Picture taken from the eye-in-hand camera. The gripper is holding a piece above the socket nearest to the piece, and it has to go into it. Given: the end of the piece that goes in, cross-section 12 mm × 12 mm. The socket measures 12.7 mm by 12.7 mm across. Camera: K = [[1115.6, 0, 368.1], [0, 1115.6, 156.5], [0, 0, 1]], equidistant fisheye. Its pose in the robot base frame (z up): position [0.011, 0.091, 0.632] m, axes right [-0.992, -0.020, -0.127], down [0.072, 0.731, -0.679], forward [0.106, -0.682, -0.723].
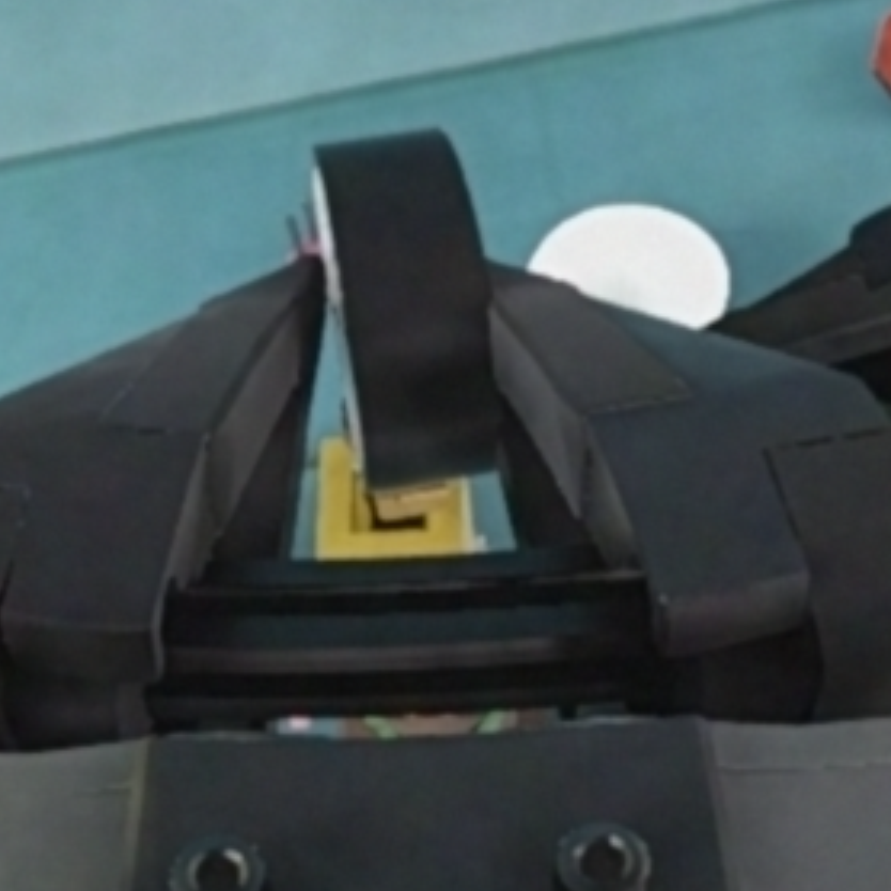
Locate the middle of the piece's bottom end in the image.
(408, 491)

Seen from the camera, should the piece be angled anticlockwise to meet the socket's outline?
No

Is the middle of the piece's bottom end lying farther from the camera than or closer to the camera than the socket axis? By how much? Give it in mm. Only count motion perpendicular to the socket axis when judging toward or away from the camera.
2.3 mm closer

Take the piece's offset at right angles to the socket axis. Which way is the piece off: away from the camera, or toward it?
toward

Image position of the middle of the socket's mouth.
(390, 497)

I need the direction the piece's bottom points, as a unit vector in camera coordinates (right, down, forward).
[0.05, 0.74, 0.67]

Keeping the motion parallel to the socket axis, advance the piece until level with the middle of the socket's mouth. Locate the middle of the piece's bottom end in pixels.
(411, 504)

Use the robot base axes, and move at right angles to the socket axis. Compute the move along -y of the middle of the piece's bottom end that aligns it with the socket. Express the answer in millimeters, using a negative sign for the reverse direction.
1.5

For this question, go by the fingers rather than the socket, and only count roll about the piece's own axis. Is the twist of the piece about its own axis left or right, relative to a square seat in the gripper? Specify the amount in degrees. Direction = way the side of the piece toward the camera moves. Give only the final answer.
9° right

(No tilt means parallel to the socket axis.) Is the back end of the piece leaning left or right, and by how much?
Right, 5°

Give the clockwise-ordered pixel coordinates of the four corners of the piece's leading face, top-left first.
(372, 471), (433, 461), (445, 512), (382, 523)

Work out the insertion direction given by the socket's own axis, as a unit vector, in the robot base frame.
[0.00, 0.00, -1.00]

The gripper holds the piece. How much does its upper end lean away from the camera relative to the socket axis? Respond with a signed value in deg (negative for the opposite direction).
4

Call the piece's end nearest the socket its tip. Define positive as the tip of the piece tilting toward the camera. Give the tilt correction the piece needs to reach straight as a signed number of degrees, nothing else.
-4

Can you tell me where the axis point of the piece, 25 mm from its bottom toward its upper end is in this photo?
(405, 412)

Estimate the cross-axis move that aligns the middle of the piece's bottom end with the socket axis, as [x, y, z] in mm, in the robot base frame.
[3.8, -1.5, 0.0]
